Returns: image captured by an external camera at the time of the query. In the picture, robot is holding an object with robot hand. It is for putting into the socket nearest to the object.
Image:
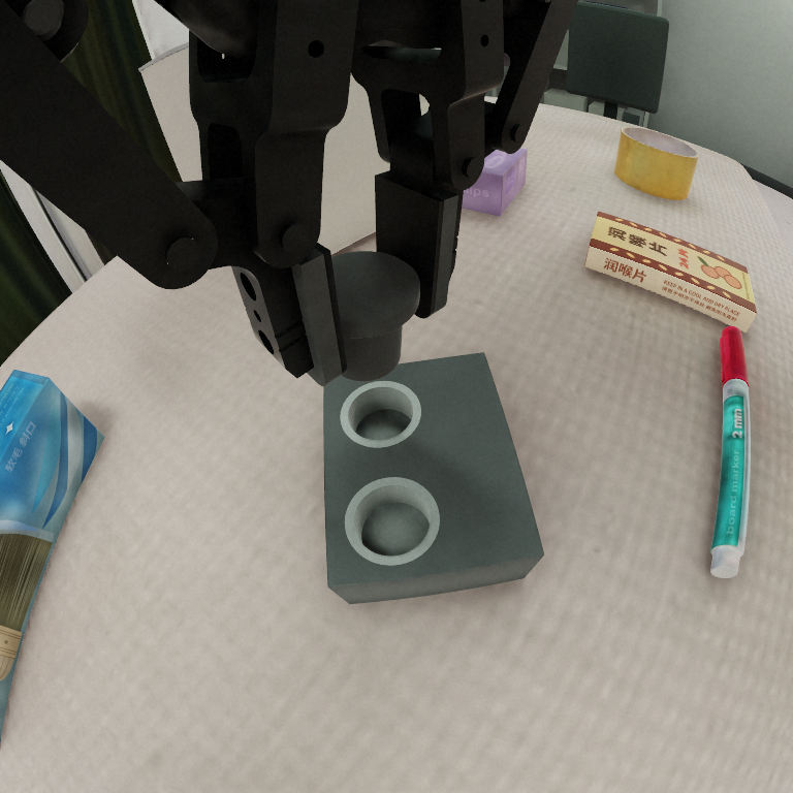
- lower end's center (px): [365, 356]
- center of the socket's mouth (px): [380, 412]
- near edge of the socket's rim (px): [386, 439]
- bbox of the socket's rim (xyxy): [347, 386, 413, 440]
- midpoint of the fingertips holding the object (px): [363, 309]
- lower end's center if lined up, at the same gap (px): [367, 351]
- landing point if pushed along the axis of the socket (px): [378, 416]
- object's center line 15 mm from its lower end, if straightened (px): [356, 318]

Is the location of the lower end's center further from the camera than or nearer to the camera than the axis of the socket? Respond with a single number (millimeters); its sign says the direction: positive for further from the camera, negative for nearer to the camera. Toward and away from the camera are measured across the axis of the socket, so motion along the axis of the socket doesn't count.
-1.7

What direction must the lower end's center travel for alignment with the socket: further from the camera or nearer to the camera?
further

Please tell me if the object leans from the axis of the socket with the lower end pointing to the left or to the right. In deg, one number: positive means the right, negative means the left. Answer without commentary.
-5

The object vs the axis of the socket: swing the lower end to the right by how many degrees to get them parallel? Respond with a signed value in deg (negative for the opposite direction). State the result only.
5
